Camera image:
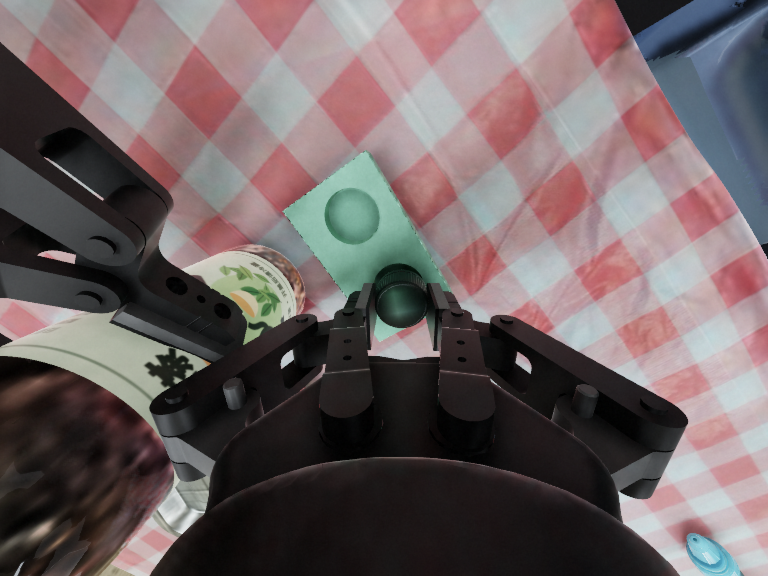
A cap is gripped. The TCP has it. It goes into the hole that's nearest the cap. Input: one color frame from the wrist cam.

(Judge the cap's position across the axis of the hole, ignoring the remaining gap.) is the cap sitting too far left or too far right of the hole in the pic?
too far right

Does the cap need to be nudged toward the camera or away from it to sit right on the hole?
Toward it

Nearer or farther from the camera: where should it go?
nearer
